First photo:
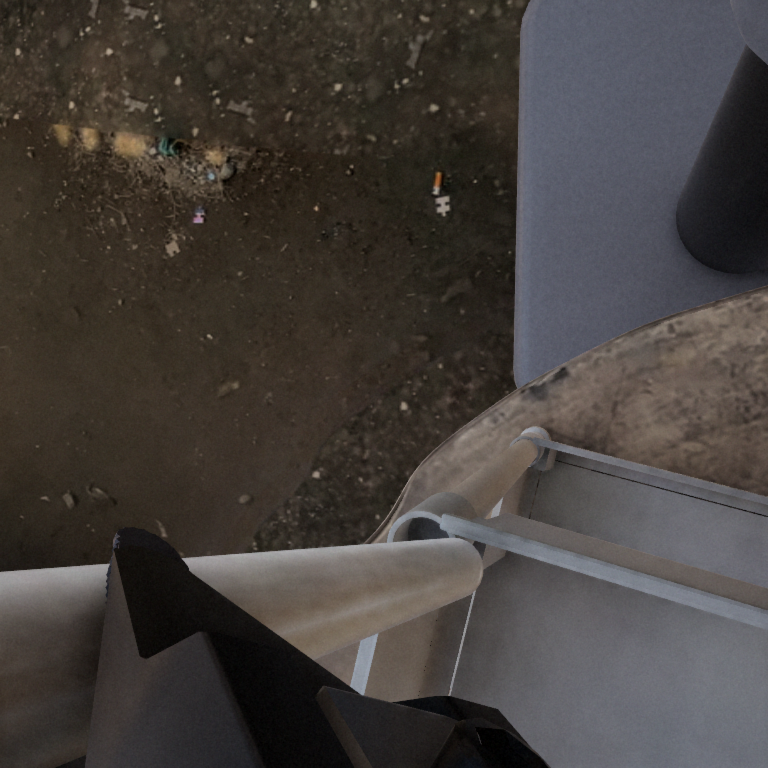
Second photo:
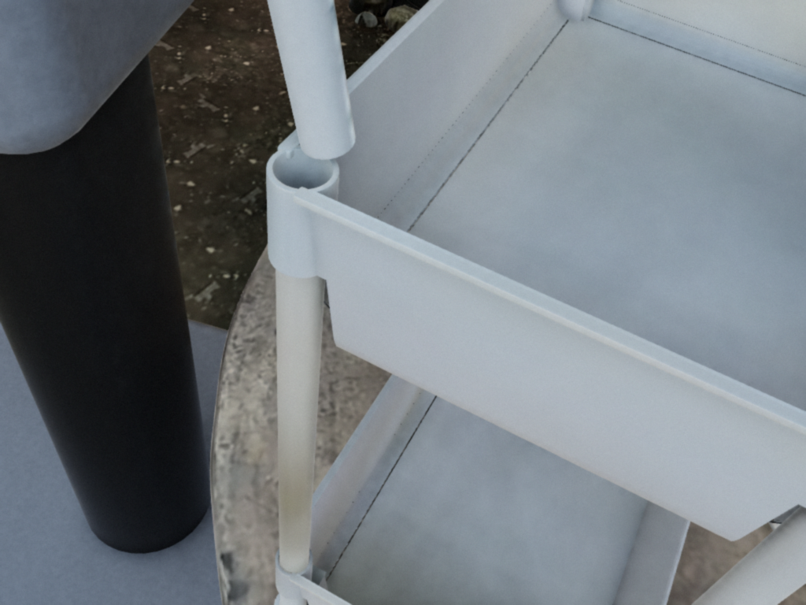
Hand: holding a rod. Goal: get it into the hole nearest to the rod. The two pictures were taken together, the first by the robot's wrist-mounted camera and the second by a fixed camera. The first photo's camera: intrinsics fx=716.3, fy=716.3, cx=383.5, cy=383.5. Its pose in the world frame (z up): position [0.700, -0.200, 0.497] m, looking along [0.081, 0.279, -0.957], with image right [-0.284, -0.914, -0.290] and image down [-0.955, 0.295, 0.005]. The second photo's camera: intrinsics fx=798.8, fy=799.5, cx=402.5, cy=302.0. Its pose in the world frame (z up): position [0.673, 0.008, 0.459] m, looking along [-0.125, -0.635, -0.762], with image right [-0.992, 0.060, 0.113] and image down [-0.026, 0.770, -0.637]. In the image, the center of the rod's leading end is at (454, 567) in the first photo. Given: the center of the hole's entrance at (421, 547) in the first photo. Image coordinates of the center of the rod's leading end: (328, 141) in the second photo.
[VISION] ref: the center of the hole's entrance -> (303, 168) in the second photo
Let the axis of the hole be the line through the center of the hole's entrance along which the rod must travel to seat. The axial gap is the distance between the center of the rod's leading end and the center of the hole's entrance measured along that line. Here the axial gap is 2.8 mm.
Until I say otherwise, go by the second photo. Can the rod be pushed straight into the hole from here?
Not yet. Tilt the rod's tail end 11° right, pivoting on its leading end. Move the rod 6.0 mm left and 7.4 mm toward the camera. Then push it straight in.
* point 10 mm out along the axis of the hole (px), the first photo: (411, 557)
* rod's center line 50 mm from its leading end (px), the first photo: (385, 584)
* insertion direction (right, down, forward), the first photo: [0.29, -0.01, 0.96]
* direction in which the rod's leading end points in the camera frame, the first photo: [0.33, 0.18, 0.93]
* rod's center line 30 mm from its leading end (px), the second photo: (307, 37)
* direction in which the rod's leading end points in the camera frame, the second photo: [0.08, 0.63, 0.77]
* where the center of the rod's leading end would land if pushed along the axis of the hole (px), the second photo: (327, 150)
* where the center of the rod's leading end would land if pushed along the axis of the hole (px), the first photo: (456, 565)
